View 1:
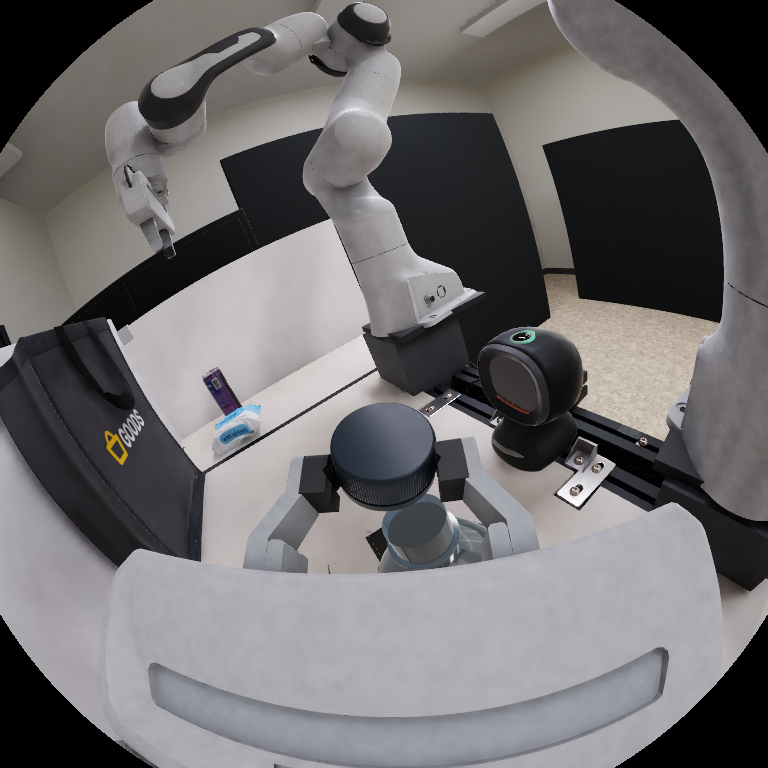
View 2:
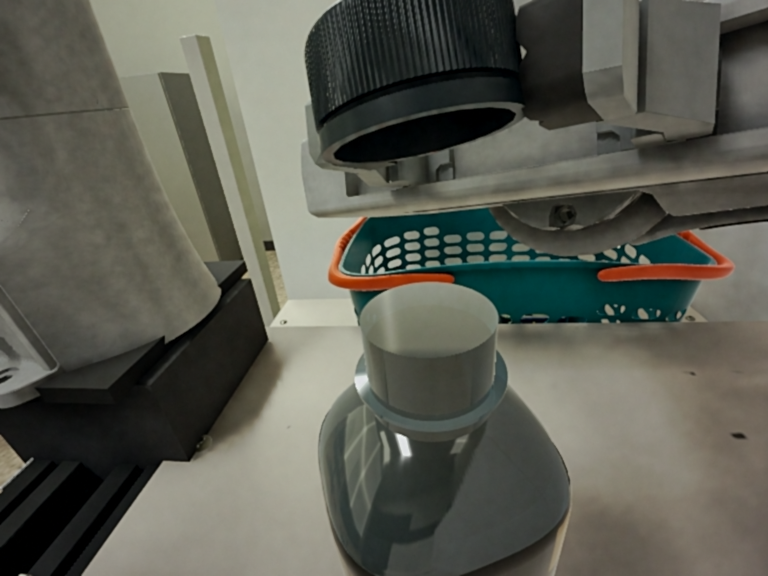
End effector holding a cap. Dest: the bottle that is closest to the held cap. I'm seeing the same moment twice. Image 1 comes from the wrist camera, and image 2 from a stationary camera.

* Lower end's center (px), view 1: (386, 468)
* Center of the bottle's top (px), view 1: (413, 519)
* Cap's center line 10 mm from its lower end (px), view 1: (384, 453)
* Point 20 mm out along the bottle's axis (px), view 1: (400, 494)
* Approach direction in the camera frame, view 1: [0.35, 0.83, 0.44]
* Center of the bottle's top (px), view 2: (427, 313)
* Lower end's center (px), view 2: (421, 140)
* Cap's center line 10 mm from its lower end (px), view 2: (412, 86)
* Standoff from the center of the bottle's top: 38.6 mm
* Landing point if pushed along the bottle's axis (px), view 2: (428, 309)
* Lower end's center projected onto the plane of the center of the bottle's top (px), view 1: (414, 521)
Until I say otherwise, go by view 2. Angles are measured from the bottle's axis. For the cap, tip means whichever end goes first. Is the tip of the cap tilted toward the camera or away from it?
toward
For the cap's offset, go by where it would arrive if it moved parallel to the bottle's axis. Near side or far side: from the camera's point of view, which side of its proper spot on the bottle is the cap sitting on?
Far side
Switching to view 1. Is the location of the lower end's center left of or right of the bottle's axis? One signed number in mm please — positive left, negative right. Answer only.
0.0
